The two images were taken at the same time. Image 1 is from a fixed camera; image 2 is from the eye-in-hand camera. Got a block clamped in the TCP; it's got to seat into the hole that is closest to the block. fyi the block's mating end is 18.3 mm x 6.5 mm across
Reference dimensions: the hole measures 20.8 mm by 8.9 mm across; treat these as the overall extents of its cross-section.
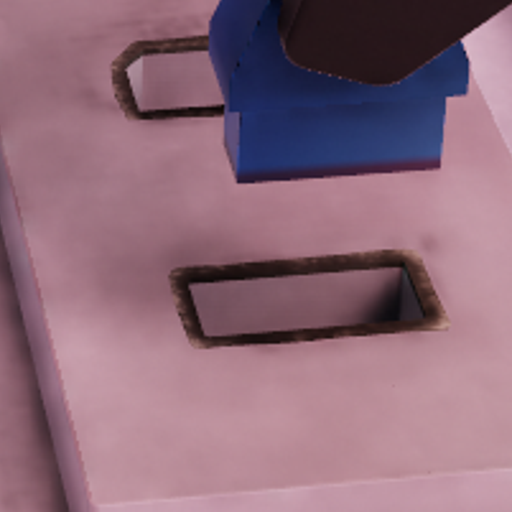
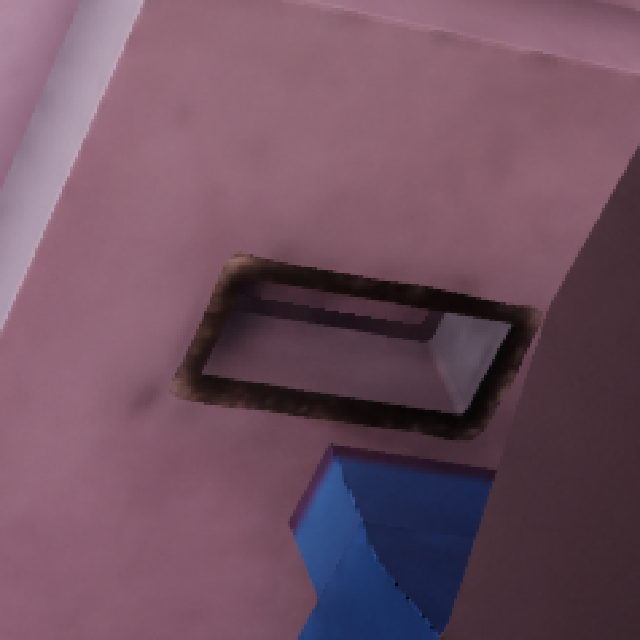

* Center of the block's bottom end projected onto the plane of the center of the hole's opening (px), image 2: (359, 328)
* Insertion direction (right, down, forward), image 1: [0.00, 0.86, 0.51]
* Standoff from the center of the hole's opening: 17.4 mm
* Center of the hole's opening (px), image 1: (306, 298)
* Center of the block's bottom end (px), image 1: (331, 155)
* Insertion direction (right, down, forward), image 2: [-0.25, -0.56, 0.79]
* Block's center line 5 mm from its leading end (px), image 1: (334, 108)
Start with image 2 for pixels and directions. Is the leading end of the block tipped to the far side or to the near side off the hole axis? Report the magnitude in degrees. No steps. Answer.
Near side, 0.3°
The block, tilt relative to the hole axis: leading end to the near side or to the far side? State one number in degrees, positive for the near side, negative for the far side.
0.3
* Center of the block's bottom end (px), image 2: (438, 503)
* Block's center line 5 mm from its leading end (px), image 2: (463, 559)
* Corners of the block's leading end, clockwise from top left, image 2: (329, 443), (584, 483), (540, 559), (287, 523)
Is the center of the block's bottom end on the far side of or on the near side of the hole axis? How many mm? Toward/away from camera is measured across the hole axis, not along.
Near side, 2.0 mm
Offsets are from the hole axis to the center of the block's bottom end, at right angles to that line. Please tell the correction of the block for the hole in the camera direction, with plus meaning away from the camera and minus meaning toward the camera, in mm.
+2.0 mm
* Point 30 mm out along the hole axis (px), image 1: (324, 25)
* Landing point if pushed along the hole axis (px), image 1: (320, 310)
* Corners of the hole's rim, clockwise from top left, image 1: (185, 278), (405, 259), (428, 319), (204, 338)
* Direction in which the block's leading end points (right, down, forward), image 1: [0.00, 0.86, 0.50]
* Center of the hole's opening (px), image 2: (360, 351)
